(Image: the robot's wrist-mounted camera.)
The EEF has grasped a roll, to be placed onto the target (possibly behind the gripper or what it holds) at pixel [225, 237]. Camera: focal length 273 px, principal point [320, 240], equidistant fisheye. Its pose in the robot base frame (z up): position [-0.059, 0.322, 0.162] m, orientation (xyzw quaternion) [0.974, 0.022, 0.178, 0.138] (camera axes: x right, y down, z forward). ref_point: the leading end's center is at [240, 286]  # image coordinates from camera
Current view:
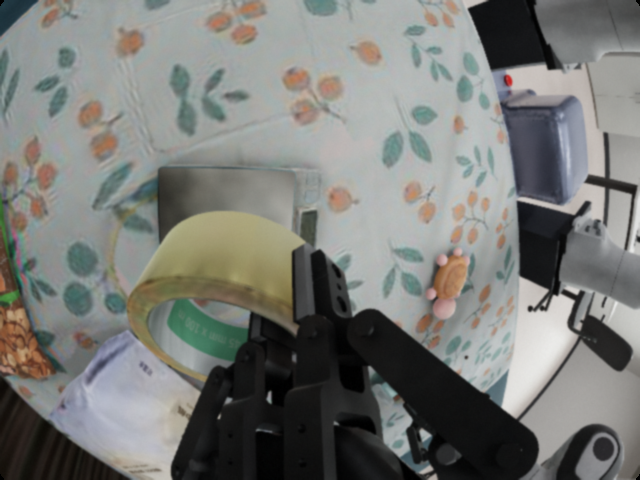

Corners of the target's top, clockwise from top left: [157, 166], [297, 170], [289, 295], [165, 300]
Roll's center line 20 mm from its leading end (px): [233, 314]
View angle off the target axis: 15.4°
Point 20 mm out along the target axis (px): [226, 245]
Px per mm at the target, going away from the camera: 1.4
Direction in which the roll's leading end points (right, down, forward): [-0.01, -0.60, 0.80]
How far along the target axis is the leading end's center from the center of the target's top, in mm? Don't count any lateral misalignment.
Can't tell exactly from this far: roughly 36 to 56 mm. A closer look would settle it.
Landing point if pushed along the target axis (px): [235, 258]
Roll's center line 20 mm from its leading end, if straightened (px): [243, 303]
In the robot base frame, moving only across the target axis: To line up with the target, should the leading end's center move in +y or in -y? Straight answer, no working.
+y
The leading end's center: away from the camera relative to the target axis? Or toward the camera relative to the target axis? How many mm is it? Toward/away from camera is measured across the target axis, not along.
17 mm away
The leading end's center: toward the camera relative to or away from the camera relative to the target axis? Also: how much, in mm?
17 mm away
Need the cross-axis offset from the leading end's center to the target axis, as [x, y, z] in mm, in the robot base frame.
[-7.0, 16.2, 0.0]
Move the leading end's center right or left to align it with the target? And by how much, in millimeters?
5 mm left
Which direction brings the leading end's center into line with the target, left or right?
Left
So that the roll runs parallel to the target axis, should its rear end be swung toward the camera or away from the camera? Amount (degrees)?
21.0° toward
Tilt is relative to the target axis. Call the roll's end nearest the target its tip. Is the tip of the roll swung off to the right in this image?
Yes.
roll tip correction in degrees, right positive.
-18.6
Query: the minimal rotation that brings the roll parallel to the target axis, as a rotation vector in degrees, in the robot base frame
[-22, 17, 0]
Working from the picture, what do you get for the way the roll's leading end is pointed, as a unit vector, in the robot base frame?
[0.28, 0.37, -0.88]
